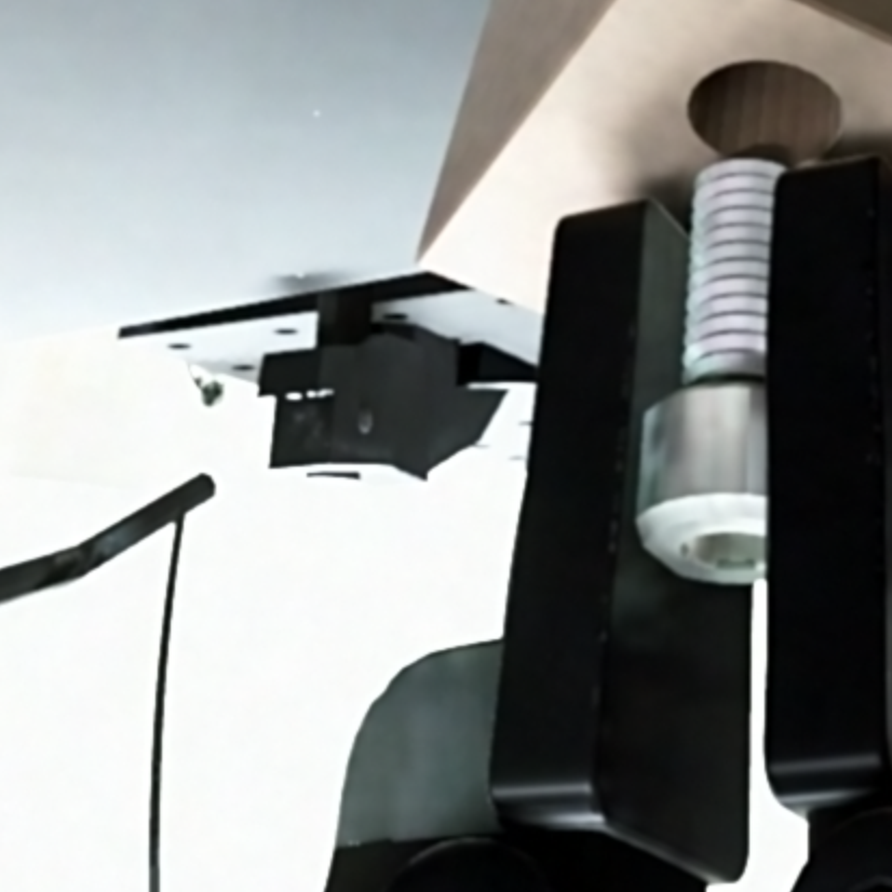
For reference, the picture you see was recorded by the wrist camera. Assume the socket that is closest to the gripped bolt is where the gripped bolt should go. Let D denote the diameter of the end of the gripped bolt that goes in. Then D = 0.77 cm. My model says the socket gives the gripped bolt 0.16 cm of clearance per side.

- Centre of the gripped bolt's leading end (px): (748, 188)
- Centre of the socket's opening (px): (765, 114)
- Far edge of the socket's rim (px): (760, 166)
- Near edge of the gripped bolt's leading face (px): (751, 159)
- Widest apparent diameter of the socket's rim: 159 px
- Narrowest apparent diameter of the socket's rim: 106 px
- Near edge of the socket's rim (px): (771, 60)
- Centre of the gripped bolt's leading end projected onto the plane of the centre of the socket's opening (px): (749, 176)
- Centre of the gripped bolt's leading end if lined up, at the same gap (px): (764, 126)

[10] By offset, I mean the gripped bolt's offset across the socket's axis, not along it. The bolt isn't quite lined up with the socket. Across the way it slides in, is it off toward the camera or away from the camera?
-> away

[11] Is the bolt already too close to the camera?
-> No

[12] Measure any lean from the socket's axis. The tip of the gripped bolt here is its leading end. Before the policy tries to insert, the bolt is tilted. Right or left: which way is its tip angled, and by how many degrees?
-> Left, 3.5 degrees

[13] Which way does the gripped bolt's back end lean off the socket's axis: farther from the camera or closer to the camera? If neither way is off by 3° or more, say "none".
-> Farther

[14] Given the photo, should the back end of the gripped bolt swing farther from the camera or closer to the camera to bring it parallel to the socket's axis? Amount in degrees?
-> Closer, 8.1°
